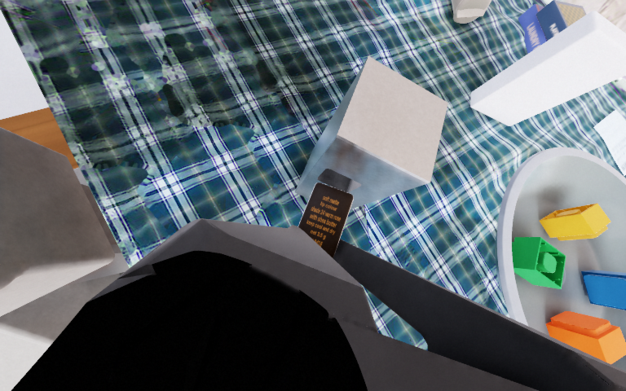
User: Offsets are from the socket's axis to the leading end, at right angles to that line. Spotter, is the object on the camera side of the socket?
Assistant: Yes

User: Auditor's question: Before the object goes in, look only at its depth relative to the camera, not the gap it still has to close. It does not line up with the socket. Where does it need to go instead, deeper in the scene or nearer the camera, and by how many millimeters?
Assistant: Deeper in the scene, 4 mm

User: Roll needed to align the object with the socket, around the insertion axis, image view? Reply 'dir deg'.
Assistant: cw 14

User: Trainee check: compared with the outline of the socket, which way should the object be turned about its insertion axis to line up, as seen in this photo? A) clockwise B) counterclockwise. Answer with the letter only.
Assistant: A

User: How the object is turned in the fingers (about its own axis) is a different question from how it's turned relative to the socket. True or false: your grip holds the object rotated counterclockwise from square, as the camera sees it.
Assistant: True
